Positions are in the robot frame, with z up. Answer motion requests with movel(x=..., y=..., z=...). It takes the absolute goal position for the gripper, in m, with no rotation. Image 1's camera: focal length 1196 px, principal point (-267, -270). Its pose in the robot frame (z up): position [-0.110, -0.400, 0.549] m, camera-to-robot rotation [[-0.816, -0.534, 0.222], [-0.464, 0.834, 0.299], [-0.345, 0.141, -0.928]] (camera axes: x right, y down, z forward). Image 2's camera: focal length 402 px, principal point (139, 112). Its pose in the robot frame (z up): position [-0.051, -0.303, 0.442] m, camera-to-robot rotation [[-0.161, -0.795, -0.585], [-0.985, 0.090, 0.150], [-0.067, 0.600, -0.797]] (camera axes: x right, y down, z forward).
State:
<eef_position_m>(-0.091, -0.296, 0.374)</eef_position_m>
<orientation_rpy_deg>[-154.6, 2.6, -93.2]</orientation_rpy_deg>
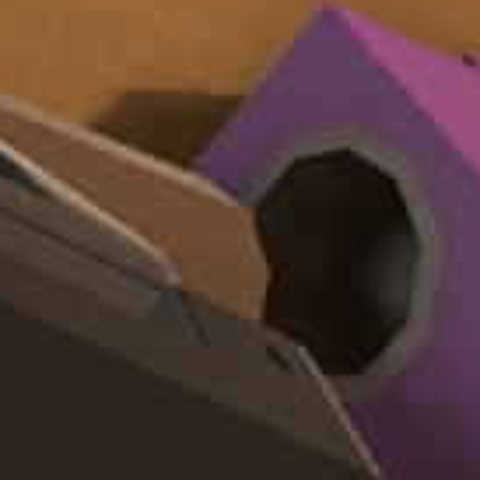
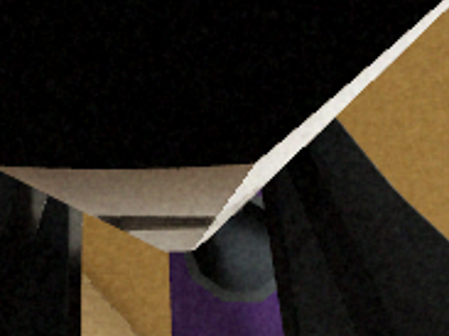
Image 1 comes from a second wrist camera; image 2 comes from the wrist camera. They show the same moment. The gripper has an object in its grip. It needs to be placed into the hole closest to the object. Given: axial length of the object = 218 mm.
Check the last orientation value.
[-154.6, 2.6, -93.2]
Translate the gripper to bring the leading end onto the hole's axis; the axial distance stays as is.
movel(x=-0.097, y=-0.319, z=0.387)
